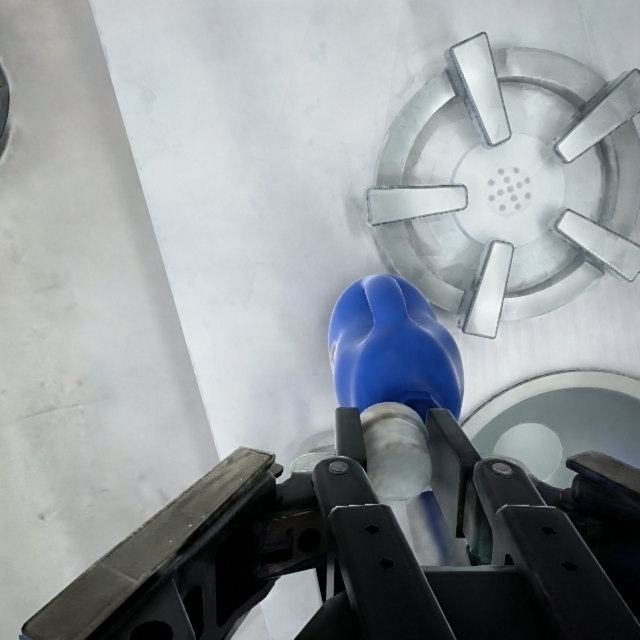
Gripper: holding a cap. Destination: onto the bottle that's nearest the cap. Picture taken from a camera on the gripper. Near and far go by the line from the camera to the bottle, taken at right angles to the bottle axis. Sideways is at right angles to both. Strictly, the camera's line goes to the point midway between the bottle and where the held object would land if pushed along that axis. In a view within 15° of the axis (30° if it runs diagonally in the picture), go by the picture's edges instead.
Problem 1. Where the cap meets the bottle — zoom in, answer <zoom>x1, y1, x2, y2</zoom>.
<zoom>280, 330, 490, 540</zoom>
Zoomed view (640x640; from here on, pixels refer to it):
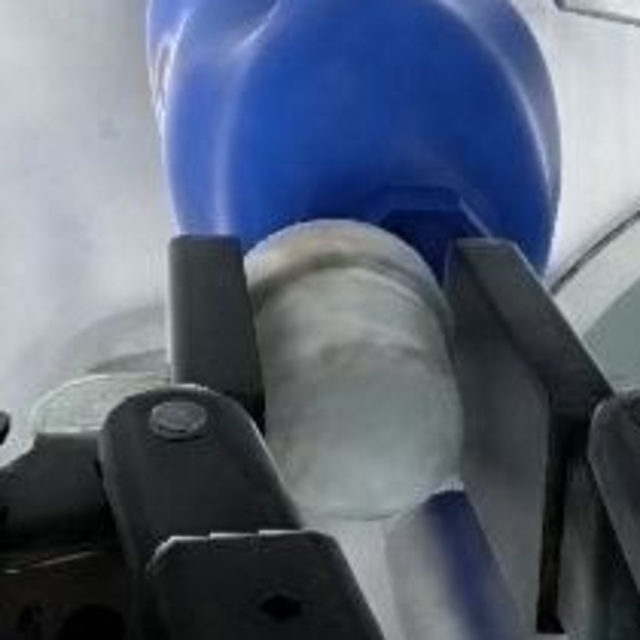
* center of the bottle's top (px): (422, 291)
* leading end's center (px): (329, 325)
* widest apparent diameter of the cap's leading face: 231 px
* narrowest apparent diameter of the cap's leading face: 211 px
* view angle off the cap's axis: 26 degrees
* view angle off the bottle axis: 26 degrees
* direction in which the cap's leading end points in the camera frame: [-0.01, -0.22, 0.98]
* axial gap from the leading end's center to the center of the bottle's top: 2.3 mm
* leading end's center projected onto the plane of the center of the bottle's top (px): (326, 315)
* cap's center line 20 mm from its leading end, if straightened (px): (356, 415)
